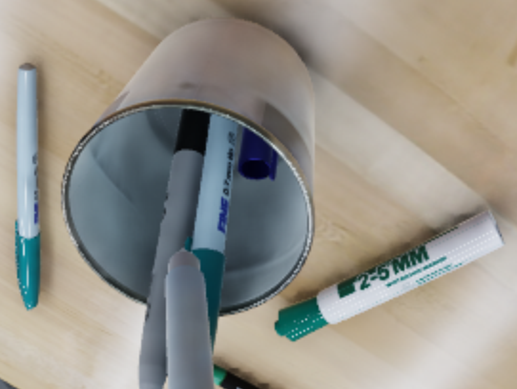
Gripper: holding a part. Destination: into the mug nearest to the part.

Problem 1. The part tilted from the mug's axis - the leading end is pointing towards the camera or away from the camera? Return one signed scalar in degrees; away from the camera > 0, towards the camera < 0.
5

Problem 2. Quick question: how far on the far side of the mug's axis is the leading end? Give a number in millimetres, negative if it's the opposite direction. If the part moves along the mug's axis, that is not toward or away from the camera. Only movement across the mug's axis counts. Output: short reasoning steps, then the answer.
Leading end at [183, 248], mug at [183, 222]
Gap along the axis ≈ 5.7 mm
Pushed straight in, it lands at [186, 236]
Its miss has a component of 12.6 px away from the camera
Scale that way ≈ 2.79 px/mm
Offset = 12.6 / 2.79 = 4.5 mm
So: 4.5

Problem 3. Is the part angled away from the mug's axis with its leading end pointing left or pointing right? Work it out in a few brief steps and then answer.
Leading end at [183, 248]
50 mm back along its center line: [191, 379]
If it were straight, that would be at [139, 379]
The difference has a component of 48.4 px right
At about 4.5 px/mm, that's 48.4 / 4.5 = 10.8 mm
Its tail end leans asin(10.8 / 50) = 12° that way, so its leading end points left
So: Left

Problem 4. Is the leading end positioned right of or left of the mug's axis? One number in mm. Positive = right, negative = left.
2.3
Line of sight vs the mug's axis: 36 degrees
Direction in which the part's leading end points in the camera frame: [-0.03, -0.52, 0.85]
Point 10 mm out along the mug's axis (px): [176, 242]
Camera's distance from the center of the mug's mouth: 18.1 cm
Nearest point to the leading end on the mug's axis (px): [179, 233]
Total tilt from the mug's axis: 13 degrees
